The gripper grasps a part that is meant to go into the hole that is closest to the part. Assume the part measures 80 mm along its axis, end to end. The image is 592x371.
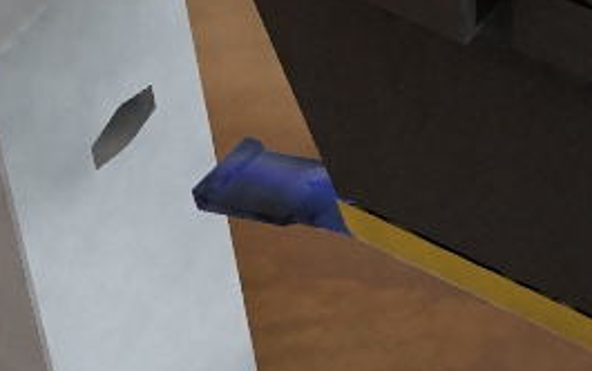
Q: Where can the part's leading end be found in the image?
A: (221, 172)

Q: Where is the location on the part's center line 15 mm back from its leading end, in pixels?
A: (324, 195)

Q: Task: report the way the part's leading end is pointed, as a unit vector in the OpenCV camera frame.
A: [-0.74, -0.14, 0.66]

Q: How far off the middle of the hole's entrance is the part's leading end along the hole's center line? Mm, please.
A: 17.6 mm

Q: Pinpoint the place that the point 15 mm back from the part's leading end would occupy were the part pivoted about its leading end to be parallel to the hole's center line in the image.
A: (329, 209)

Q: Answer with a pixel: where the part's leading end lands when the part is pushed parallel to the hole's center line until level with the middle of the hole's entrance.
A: (99, 130)

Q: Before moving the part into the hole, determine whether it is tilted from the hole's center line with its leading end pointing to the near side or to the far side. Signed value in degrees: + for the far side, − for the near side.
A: 7

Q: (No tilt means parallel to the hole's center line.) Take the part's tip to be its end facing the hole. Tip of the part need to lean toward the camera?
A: Yes

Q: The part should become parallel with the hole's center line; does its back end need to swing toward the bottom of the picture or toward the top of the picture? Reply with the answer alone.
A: down

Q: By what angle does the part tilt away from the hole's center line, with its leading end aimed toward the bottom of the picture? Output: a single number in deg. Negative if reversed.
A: 5

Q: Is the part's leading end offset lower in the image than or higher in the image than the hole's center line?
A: lower

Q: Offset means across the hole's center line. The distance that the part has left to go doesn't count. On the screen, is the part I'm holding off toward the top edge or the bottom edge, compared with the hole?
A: bottom

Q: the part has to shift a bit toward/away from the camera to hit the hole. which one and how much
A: away, 4.8 mm

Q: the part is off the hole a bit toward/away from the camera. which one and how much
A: toward, 4.8 mm

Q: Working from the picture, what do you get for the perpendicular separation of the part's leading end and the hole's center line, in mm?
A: 5.0 mm
